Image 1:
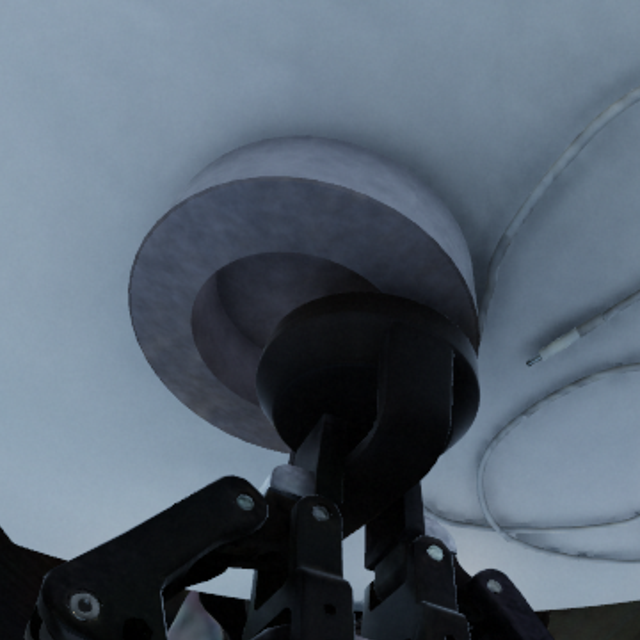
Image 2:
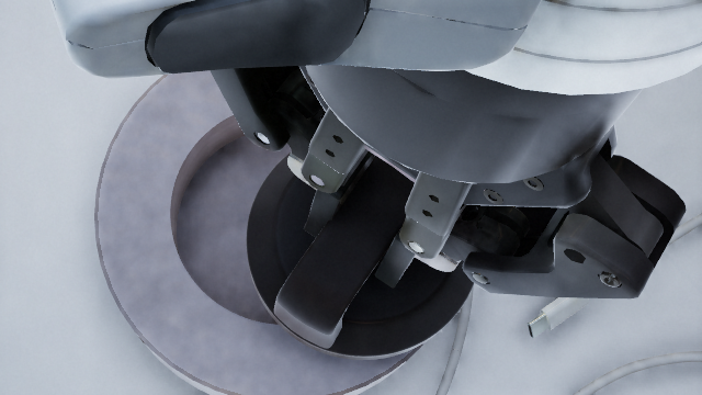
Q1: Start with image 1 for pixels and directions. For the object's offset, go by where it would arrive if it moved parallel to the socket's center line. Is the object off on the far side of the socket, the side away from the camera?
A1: Yes
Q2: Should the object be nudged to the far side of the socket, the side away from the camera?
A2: No
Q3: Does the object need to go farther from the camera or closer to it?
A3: Closer to the camera, by 5.5 mm.
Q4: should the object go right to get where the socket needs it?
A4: no
